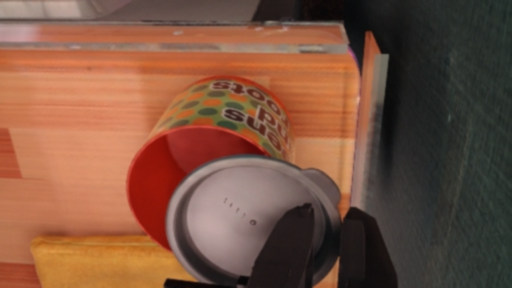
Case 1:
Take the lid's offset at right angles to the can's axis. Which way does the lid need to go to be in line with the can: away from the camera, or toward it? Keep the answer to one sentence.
It needs to go toward the camera.

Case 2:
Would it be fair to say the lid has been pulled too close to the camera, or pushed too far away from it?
pushed

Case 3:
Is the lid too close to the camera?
No.

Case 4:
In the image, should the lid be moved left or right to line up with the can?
Left
